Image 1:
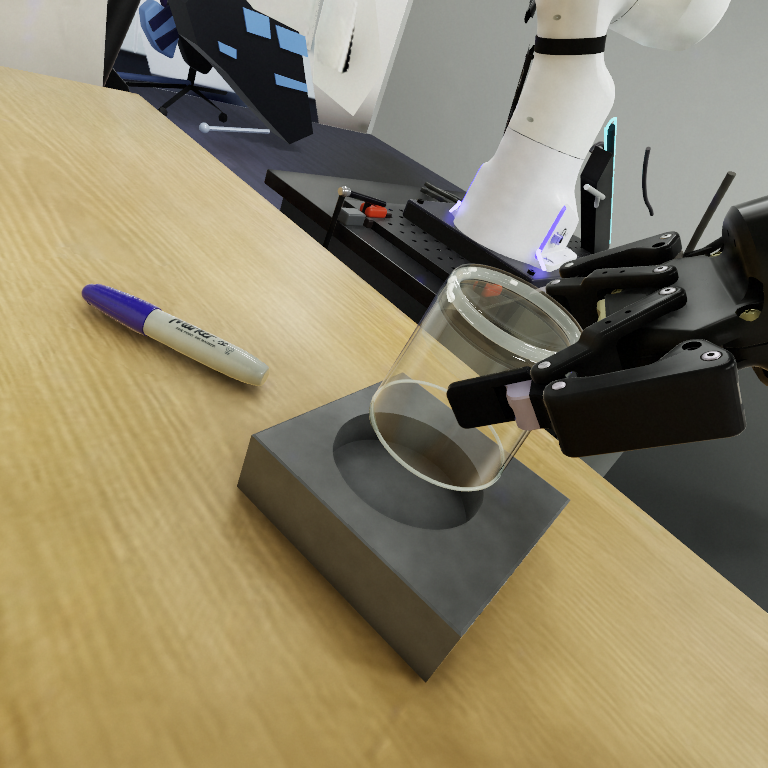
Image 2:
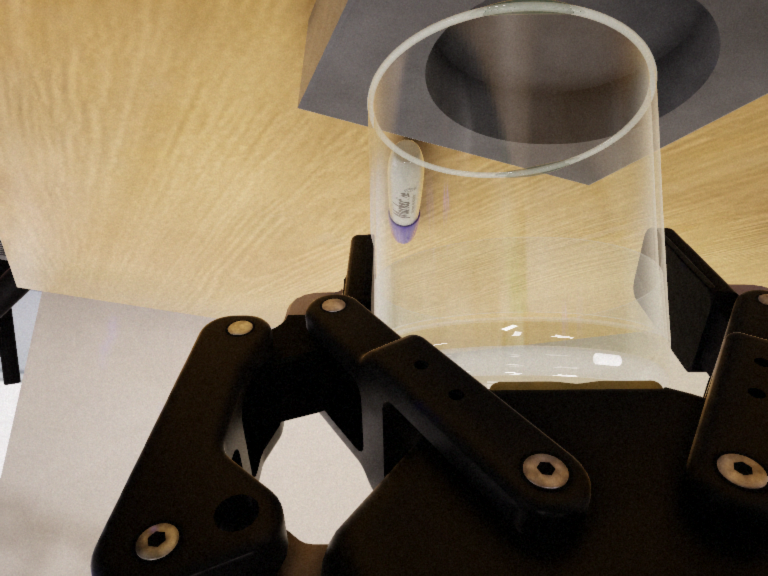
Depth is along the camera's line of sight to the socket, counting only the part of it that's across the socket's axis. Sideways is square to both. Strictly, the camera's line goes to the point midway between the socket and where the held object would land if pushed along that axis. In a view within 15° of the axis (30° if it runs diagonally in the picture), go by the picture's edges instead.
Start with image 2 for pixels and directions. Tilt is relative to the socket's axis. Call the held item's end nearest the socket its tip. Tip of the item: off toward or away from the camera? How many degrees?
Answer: Away, 3°

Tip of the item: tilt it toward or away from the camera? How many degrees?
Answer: Toward, 3°

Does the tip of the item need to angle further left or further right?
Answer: Further right

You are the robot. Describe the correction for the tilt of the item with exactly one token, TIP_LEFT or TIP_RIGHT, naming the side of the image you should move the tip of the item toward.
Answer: TIP_RIGHT

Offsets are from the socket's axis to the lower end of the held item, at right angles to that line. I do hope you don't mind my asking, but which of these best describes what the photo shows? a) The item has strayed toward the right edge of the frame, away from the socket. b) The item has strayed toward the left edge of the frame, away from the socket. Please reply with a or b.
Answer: b

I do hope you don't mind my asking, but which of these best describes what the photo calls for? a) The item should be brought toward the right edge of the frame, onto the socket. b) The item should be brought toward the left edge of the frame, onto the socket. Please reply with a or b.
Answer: a

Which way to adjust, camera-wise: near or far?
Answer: Far.
